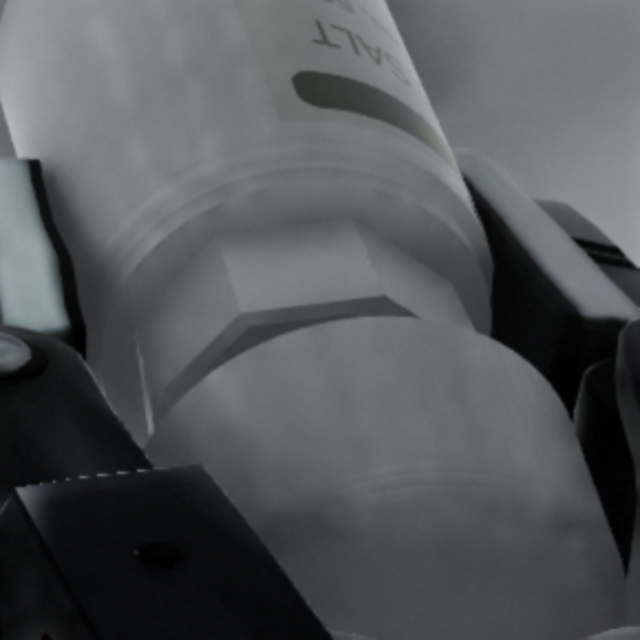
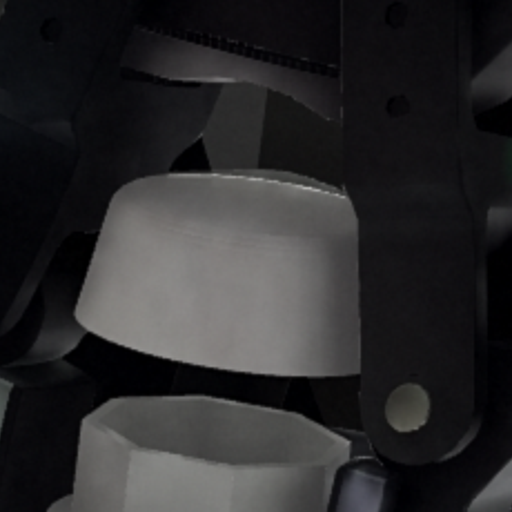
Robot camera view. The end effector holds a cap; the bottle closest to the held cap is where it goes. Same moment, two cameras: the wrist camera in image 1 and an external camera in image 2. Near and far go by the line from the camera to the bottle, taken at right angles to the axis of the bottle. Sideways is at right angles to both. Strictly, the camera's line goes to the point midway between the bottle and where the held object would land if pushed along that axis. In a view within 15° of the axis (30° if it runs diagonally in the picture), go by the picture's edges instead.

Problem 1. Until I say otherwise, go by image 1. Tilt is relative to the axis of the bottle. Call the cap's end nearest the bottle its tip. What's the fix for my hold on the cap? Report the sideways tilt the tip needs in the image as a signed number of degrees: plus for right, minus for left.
2°
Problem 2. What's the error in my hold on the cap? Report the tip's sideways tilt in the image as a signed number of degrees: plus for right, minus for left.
-2°
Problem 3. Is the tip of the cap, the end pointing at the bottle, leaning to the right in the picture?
No
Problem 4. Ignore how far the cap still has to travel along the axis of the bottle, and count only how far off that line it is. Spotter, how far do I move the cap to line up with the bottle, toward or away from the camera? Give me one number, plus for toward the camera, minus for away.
-2.4 mm
